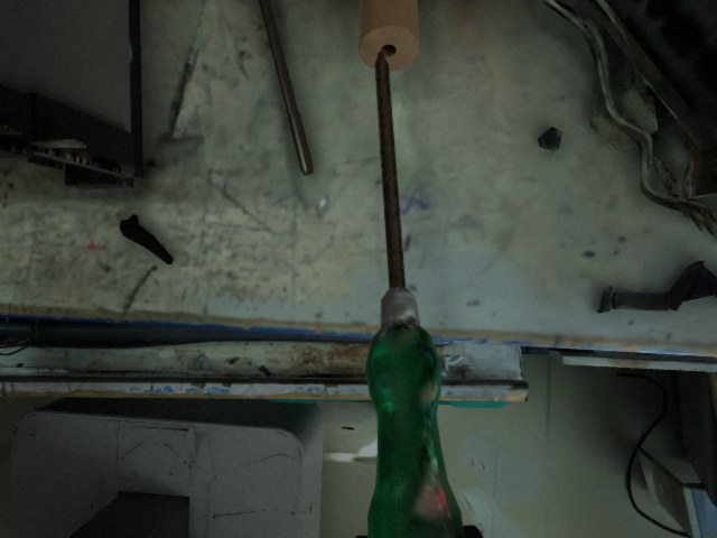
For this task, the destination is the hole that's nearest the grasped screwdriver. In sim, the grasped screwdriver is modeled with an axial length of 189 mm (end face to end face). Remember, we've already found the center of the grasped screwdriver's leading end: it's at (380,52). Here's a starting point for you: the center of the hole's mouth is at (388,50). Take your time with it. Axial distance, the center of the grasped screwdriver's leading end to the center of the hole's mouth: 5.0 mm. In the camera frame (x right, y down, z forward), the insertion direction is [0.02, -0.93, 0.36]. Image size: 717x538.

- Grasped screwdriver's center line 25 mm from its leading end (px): (384,110)
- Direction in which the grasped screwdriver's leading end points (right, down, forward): [-0.04, -0.93, 0.38]
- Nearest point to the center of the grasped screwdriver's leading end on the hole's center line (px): (388,61)
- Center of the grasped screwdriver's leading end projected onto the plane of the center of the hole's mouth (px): (380,41)
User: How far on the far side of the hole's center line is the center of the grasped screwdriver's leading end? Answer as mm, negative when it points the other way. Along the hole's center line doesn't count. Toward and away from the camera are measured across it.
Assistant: -4
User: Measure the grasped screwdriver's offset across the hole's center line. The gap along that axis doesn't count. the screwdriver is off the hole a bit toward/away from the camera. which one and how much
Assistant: toward, 4 mm
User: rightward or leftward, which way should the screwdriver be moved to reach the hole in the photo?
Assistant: rightward
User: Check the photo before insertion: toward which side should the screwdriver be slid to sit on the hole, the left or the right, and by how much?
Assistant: The right, 3 mm
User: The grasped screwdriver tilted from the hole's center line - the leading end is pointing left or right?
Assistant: Left
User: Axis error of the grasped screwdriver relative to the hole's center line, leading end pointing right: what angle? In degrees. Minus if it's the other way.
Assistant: -3
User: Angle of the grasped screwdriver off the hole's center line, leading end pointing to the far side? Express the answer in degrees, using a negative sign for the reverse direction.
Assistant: 1
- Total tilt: 3 degrees
